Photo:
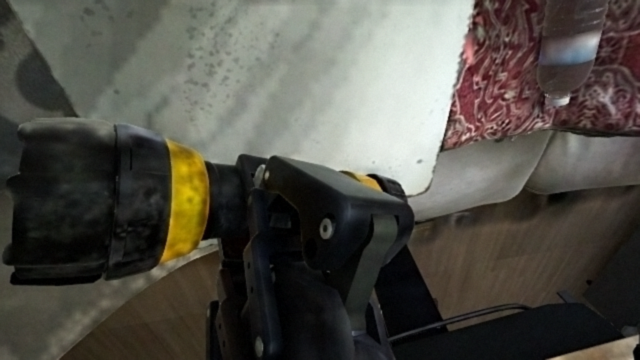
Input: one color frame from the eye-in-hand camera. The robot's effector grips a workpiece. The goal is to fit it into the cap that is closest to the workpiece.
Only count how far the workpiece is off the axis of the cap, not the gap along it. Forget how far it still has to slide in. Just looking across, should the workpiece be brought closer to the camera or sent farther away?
farther away
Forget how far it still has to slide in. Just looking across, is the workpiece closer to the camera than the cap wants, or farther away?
closer
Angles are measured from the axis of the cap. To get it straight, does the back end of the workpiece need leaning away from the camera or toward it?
Away from the camera
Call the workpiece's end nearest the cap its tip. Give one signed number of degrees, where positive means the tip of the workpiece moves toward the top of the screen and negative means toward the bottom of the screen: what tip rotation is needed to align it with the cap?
-4.1
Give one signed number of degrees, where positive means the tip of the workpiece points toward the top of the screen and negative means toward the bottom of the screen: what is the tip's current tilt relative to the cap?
4.1
